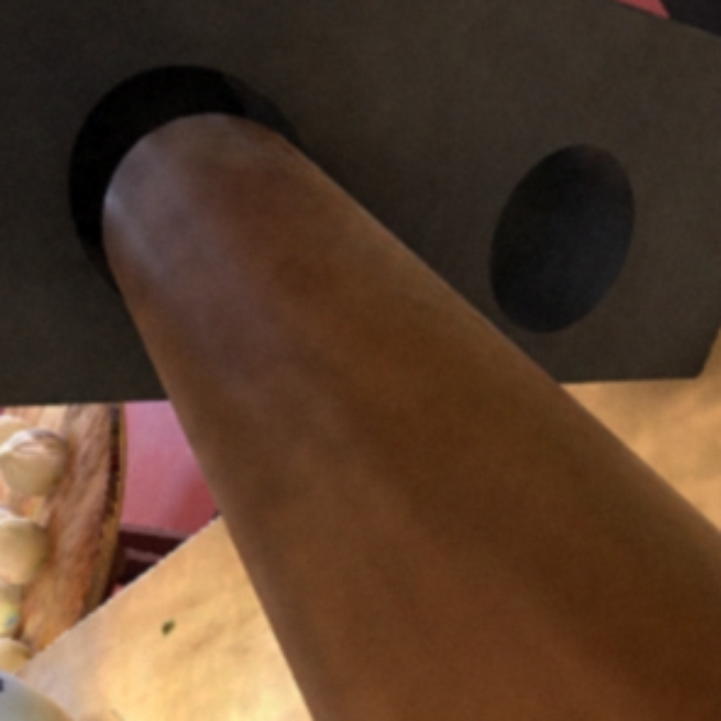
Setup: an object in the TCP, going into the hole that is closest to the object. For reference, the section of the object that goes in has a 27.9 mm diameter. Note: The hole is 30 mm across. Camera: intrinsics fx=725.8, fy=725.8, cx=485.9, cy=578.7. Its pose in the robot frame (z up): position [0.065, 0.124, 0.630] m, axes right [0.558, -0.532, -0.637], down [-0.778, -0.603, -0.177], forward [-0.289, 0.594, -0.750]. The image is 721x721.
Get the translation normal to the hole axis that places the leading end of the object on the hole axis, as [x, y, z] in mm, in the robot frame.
[1.3, 0.0, 2.1]
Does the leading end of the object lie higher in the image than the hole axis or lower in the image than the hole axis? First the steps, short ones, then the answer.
Leading end at x=224, y=238, hole at x=206, y=211
Gap along the axis ≈ 3.3 mm
Pushed straight in, it lands at x=216, y=230
Its miss has a component of 20.6 px down in the image
Scale that way ≈ 8.66 px/mm
Offset = 20.6 / 8.66 = 2.4 mm
=> lower
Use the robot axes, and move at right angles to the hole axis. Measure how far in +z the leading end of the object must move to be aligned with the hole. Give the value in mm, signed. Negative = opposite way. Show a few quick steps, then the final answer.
Move right ≈ -0.7 mm, along [0.66, 0.00, -0.75]
Move down in the image ≈ -2.4 mm, along [-0.75, 0.00, -0.66]
z: -0.7 × -0.75 + -2.4 × -0.66 = 2.1 mm
=> 2.1
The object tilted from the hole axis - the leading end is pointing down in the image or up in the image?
up
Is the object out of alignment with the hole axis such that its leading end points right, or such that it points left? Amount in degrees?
3° right
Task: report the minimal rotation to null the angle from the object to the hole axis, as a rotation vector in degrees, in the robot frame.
[1, 0, 4]
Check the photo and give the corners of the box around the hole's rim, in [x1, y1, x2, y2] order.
[67, 65, 320, 330]
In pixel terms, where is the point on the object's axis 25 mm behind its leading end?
x=291, y=330
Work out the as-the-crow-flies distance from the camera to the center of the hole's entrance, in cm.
10.7 cm
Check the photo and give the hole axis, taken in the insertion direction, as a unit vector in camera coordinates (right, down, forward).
[-0.53, -0.60, 0.59]
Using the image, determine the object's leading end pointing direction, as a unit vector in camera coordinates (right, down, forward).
[-0.49, -0.65, 0.58]
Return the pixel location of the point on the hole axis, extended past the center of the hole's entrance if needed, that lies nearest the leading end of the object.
x=214, y=219
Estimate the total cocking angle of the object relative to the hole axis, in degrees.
4
